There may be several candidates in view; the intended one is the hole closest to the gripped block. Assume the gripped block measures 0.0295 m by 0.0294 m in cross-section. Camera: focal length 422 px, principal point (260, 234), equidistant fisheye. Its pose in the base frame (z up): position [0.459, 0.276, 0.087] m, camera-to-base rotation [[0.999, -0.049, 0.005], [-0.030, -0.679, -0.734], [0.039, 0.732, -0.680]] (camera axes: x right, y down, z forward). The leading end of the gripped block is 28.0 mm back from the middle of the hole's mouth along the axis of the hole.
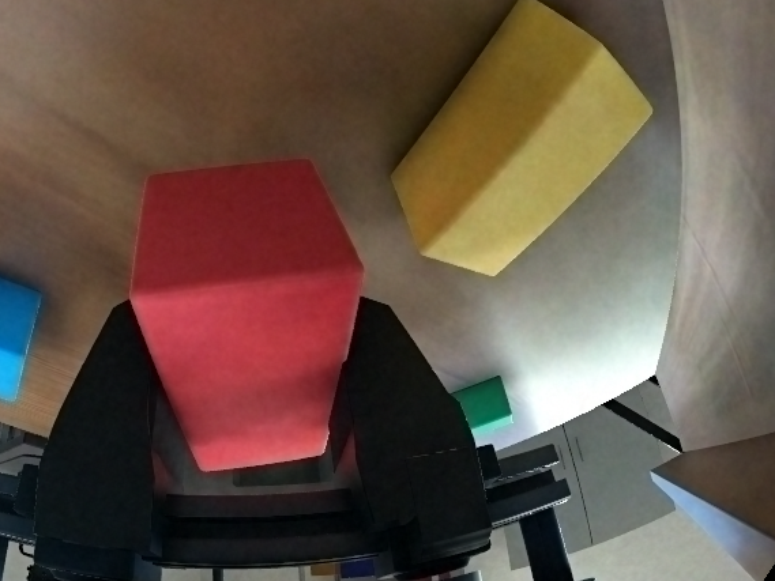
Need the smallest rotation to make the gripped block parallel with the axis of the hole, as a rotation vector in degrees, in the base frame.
[8, 0, 0]

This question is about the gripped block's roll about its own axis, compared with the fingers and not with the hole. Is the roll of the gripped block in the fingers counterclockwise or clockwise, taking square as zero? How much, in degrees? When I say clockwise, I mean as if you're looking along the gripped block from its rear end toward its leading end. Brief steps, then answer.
Across its leading end, its midline runs from (196, 419) to (312, 403)
Square in the fingers, that would run from (196, 413) to (313, 409)
So it's rolled about 6° counterclockwise
=> Counterclockwise, 6°

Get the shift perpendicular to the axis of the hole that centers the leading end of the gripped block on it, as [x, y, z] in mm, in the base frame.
[7.4, -0.1, -0.4]

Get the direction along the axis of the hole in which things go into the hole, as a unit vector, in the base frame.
[-0.01, -1.00, 0.00]

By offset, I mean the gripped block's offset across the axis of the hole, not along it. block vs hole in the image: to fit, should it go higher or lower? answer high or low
high

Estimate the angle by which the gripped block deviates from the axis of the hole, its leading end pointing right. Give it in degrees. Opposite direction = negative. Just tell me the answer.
1

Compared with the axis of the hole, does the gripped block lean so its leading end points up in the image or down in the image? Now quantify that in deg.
Down, 8°

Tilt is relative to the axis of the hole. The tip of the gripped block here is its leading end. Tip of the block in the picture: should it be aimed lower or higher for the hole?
higher

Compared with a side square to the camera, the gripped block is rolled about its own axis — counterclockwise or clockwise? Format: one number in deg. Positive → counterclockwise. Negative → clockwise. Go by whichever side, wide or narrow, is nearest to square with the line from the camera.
3

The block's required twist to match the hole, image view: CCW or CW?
CW

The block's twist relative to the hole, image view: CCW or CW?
CCW

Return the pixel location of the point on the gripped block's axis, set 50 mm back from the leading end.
(241, 269)

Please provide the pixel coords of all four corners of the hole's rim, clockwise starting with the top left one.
(231, 395), (324, 390), (334, 481), (232, 486)

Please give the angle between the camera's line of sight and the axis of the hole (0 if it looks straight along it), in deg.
15°

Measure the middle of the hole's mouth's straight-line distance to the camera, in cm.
13.5 cm

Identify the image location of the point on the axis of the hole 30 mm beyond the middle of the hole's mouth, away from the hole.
(284, 407)

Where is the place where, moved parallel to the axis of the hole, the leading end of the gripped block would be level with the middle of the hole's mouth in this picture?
(257, 440)

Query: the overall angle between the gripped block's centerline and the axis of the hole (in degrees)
8°
